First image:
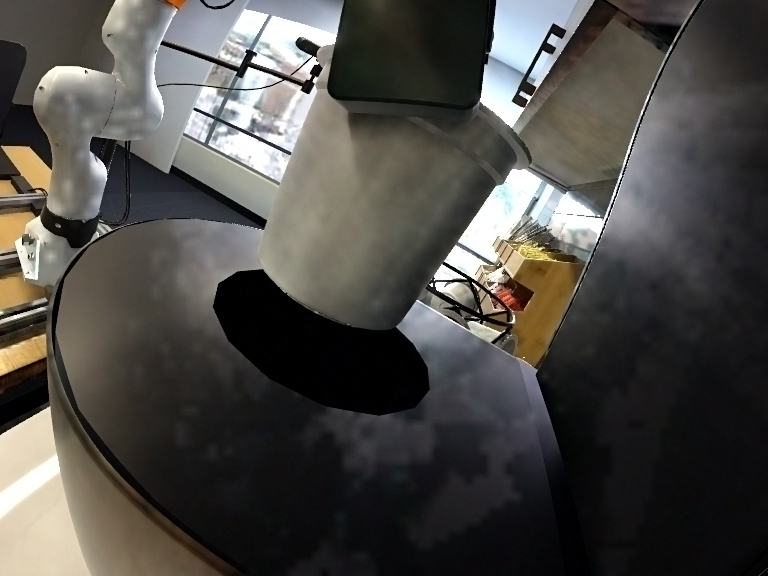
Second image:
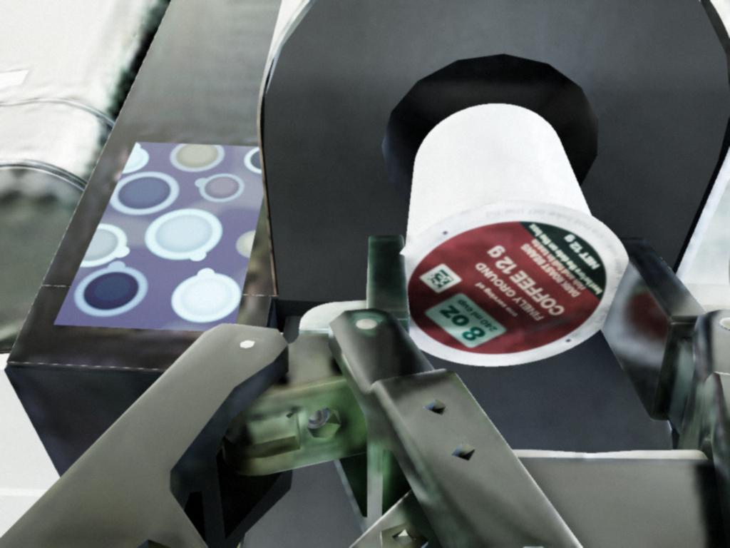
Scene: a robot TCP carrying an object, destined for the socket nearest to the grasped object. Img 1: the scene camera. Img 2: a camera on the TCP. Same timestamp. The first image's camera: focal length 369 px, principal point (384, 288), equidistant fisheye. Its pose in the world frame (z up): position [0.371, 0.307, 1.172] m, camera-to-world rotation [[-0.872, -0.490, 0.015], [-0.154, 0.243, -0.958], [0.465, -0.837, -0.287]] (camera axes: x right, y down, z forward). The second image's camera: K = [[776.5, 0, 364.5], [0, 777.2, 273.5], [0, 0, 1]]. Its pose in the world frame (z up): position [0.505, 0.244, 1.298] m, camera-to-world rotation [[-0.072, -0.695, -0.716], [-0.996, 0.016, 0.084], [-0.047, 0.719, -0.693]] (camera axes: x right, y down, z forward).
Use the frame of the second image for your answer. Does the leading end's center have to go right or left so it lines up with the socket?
Right
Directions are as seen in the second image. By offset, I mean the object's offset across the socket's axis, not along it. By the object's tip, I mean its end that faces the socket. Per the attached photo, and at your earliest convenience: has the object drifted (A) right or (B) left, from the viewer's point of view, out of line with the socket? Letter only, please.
B
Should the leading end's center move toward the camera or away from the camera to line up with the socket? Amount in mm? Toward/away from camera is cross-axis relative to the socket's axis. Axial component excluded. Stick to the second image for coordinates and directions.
4.1 mm away
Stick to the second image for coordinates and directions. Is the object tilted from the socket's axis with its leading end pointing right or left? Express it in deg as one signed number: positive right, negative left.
-1.4
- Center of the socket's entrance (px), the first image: (326, 329)
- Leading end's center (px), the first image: (327, 288)
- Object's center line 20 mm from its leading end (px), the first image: (368, 209)
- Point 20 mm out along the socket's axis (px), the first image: (364, 257)
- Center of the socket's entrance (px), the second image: (488, 149)
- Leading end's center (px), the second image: (486, 160)
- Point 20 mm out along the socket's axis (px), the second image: (494, 199)
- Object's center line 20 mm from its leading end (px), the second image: (494, 214)
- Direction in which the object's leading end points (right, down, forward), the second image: [0.02, -0.72, 0.69]
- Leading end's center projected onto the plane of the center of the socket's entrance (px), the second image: (484, 137)
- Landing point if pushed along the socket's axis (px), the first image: (310, 323)
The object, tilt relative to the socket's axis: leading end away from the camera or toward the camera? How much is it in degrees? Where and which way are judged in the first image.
1.4 degrees toward
